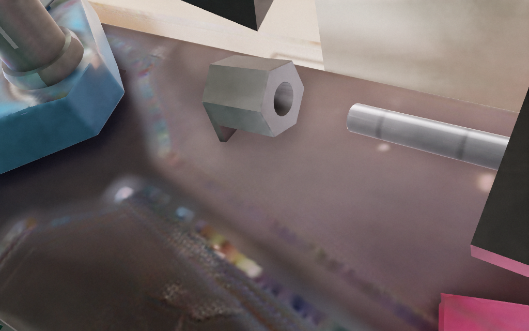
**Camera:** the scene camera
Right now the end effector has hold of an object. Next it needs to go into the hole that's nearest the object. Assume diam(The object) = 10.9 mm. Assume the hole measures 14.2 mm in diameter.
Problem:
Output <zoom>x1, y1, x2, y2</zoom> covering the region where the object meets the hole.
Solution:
<zoom>220, 0, 470, 250</zoom>
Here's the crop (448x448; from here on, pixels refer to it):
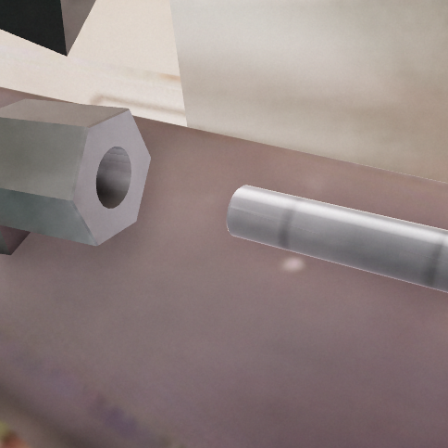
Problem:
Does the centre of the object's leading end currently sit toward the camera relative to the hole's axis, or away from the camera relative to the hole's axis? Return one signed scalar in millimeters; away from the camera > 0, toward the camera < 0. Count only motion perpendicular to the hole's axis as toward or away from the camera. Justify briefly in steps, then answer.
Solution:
Leading end at (236, 209), hole at (114, 177)
Gap along the axis ≈ 29.8 mm
Pushed straight in, it lands at (120, 190)
Its miss has a component of 8.2 px away from the camera
Scale that way ≈ 2.38 px/mm
Offset = 8.2 / 2.38 = 3.4 mm
Answer: 3.4
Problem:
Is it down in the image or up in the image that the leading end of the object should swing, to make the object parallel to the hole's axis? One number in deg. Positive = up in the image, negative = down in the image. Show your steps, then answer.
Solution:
Leading end at (236, 209)
30 mm back along its center line: (379, 244)
If it were straight, that would be at (380, 233)
The difference has a component of 11.3 px down in the image
At about 5.3 px/mm, that's 11.3 / 5.3 = 2.1 mm
Its rear end leans asin(2.1 / 30) = 4° that way, so its leading end points up in the image
Answer: -4
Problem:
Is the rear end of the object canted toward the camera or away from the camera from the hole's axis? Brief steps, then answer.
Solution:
Leading end at (236, 209)
30 mm back along its center line: (379, 244)
If it were straight, that would be at (380, 233)
The difference has a component of 1.5 px away from the camera
At about 1.42 px/mm, that's 1.5 / 1.42 = 1.1 mm
Its rear end leans asin(1.1 / 30) = 2° that way, so its leading end points toward the camera
Answer: away
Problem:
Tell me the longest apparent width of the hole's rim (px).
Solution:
63 px
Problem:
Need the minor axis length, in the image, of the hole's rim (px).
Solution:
34 px
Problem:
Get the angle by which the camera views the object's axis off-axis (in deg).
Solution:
68°
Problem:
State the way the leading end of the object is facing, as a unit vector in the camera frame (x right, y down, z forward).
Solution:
[-0.80, -0.28, 0.52]
